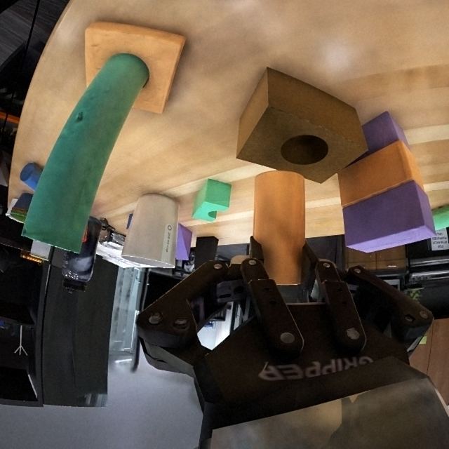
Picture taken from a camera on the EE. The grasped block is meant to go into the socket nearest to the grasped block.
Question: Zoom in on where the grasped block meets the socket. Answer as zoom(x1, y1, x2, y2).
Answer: zoom(180, 90, 420, 330)
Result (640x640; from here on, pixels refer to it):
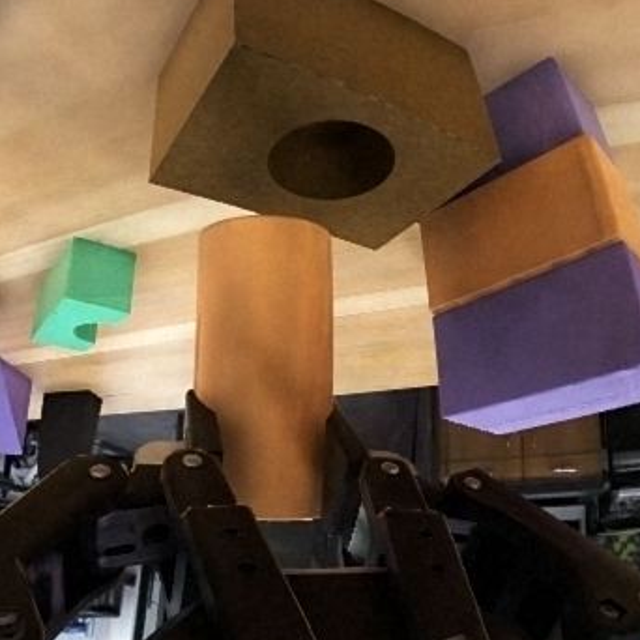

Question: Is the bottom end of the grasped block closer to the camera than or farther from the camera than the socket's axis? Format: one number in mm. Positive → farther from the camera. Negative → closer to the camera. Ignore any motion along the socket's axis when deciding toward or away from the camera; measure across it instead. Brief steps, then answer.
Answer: Leading end at (264, 238), socket at (331, 163)
Gap along the axis ≈ 25.2 mm
Pushed straight in, it lands at (263, 168)
Its miss has a component of 2.4 px farther from the camera
Scale that way ≈ 2.01 px/mm
Offset = 2.4 / 2.01 = 1.2 mm
=> 1.2

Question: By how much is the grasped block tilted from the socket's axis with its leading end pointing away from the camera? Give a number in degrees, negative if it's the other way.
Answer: -12

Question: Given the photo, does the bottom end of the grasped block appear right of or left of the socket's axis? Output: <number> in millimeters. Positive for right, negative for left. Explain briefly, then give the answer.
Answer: Leading end at (264, 238), socket at (331, 163)
Gap along the axis ≈ 25.2 mm
Pushed straight in, it lands at (263, 168)
Its miss has a component of 68.4 px left
Scale that way ≈ 3.29 px/mm
Offset = 68.4 / 3.29 = 20.8 mm
=> -20.8

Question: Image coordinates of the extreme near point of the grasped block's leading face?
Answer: (259, 213)

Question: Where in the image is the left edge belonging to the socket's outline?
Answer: (266, 165)

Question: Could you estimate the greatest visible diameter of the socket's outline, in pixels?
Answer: 128

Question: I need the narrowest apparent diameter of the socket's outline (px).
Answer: 79

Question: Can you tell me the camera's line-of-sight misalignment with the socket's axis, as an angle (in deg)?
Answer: 52

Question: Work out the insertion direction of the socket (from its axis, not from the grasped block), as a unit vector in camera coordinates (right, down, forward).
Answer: [0.10, -0.94, 0.32]

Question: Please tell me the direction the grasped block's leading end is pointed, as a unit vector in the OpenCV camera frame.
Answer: [0.06, -0.99, 0.13]
